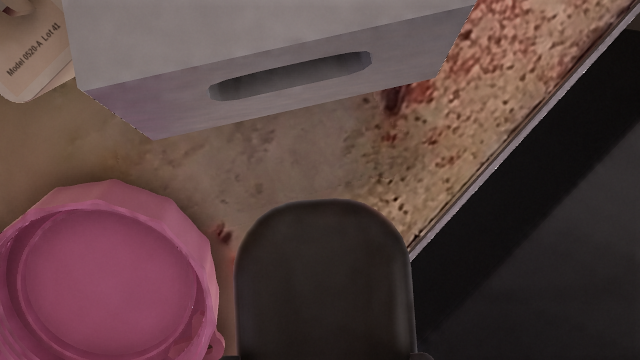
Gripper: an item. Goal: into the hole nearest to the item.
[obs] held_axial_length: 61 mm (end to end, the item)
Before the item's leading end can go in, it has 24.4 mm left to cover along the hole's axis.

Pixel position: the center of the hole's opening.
(290, 76)

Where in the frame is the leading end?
(317, 200)

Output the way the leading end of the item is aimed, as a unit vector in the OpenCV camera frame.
[-0.06, -0.99, 0.12]

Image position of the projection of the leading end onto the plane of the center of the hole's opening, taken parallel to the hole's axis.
(286, 61)

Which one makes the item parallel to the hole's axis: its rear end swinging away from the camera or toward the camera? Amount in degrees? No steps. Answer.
1° toward

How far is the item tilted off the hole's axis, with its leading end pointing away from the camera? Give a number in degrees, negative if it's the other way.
-1

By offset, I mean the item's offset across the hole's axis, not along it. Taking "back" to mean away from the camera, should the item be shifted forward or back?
back

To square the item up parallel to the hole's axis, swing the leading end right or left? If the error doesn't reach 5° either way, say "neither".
left
